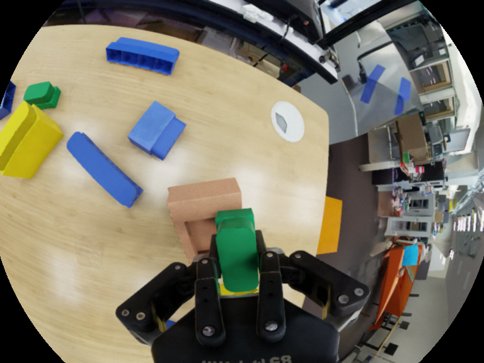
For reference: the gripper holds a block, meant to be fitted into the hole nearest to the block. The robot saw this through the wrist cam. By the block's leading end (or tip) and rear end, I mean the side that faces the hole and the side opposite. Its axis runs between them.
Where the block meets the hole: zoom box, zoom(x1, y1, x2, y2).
zoom(160, 150, 310, 300)
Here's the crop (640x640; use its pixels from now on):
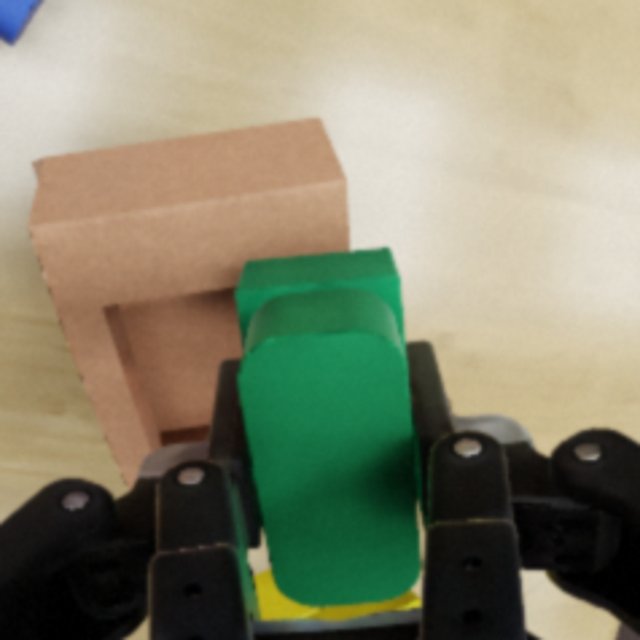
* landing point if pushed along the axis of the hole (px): (318, 340)
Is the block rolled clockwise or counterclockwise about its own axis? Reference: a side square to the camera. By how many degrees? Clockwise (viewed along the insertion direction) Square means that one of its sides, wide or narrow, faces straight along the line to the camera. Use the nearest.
counterclockwise, 4°
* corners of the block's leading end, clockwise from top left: (243, 260), (391, 246), (410, 493), (280, 505)
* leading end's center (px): (332, 387)
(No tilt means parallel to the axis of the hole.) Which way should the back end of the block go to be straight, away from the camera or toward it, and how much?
Away from the camera, 22 degrees.
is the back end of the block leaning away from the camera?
no
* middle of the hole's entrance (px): (200, 394)
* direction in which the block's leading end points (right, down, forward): [-0.04, -0.13, 0.99]
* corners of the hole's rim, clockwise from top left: (102, 306), (251, 284), (280, 460), (162, 479)
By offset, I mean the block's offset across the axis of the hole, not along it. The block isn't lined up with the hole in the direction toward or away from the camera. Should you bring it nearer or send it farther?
Farther
